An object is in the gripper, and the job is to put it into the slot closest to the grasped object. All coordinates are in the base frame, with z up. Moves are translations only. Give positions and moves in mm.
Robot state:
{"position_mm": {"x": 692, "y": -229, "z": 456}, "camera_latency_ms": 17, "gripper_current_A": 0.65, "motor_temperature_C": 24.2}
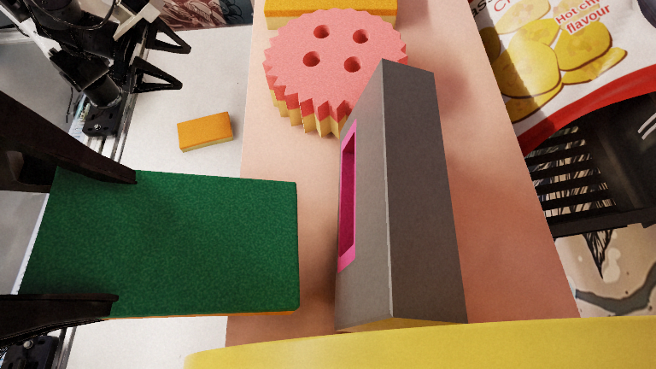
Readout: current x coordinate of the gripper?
692 mm
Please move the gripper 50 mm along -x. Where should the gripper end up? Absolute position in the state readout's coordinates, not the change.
{"x": 642, "y": -229, "z": 456}
